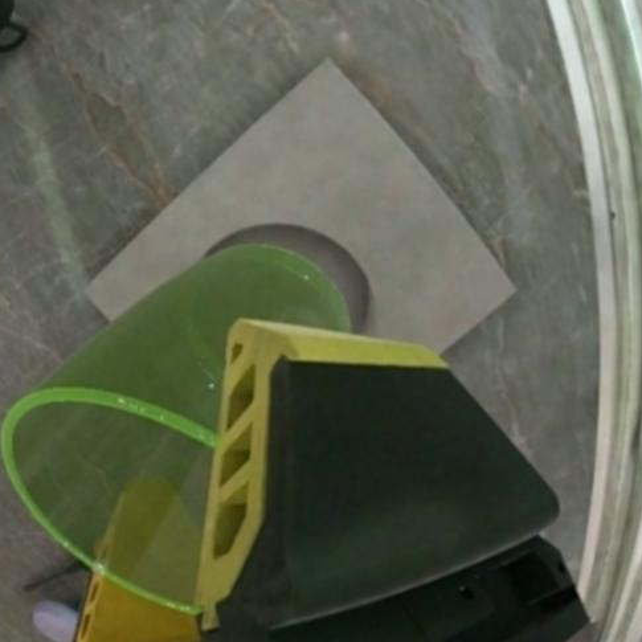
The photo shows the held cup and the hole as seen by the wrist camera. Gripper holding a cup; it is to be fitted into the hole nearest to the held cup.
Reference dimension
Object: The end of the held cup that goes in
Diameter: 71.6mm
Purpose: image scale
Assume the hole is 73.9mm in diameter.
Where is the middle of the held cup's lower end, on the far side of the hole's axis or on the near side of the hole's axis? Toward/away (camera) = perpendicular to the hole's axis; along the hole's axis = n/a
near side
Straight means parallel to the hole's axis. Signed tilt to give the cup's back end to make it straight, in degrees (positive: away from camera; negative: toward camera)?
-16°
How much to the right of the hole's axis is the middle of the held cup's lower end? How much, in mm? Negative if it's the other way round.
-4.2
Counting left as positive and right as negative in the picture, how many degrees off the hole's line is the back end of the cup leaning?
9°
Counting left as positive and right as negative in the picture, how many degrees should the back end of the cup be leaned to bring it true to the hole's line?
-9°
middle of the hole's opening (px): (277, 322)
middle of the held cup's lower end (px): (264, 322)
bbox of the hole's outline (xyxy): [179, 223, 376, 409]
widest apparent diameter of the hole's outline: 197 px
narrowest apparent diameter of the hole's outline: 185 px
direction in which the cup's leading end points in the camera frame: [0.35, -0.45, 0.82]
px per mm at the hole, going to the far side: 2.5
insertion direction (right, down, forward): [0.16, -0.24, 0.96]
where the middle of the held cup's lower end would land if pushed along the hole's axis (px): (267, 314)
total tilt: 18°
